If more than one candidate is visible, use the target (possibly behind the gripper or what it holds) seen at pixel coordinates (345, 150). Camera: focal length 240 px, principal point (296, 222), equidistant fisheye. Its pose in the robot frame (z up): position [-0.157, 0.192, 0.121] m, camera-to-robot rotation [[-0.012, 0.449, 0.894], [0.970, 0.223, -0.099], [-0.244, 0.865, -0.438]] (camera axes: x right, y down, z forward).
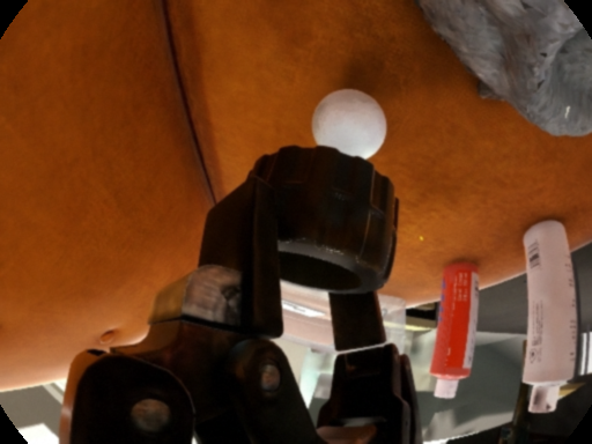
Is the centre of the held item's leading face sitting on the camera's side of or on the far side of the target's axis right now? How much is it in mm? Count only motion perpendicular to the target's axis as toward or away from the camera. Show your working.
Leading end at (321, 199), target at (345, 150)
Gap along the axis ≈ 25.4 mm
Pushed straight on, it lands at (331, 154)
Its miss has a component of 6.4 px away from the camera
Scale that way ≈ 1.51 px/mm
Offset = 6.4 / 1.51 = 4.2 mm
Final answer: 4.2 mm to the far side
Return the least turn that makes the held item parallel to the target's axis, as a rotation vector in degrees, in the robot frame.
[0, 0, 0]
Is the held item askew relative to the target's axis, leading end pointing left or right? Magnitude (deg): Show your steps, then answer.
Leading end at (321, 199)
30 mm back along its center line: (305, 269)
If it were straight, that would be at (304, 269)
The difference has a component of 0.4 px right
At about 2.84 px/mm, that's 0.4 / 2.84 = 0.1 mm
Its tail end leans asin(0.1 / 30) = 0° that way
Final answer: 0°
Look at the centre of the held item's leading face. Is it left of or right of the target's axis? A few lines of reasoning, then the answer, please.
Leading end at (321, 199), target at (345, 150)
Gap along the axis ≈ 25.4 mm
Pushed straight on, it lands at (331, 154)
Its miss has a component of 12.3 px left
Scale that way ≈ 2.19 px/mm
Offset = 12.3 / 2.19 = 5.6 mm
Final answer: Left
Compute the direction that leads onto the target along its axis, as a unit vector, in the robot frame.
[0.00, 0.00, -1.00]
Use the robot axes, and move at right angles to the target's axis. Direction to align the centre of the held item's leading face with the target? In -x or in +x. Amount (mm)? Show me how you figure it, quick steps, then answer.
Move right ≈ 5.6 mm, along [-0.02, 1.00, 0.00]
Move away from the camera ≈ -4.2 mm, along [1.00, 0.02, 0.00]
x: 5.6 × -0.02 + -4.2 × 1.0 = -4.3 mm
Final answer: 4.3 mm -x
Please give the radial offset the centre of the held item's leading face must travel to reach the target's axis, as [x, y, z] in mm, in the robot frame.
[-4.3, 5.5, 0.0]
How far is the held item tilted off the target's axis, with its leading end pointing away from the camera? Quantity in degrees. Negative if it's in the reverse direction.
0
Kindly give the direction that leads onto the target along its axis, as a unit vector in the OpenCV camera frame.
[0.24, -0.87, 0.44]
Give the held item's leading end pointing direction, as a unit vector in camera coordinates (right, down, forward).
[0.24, -0.87, 0.44]
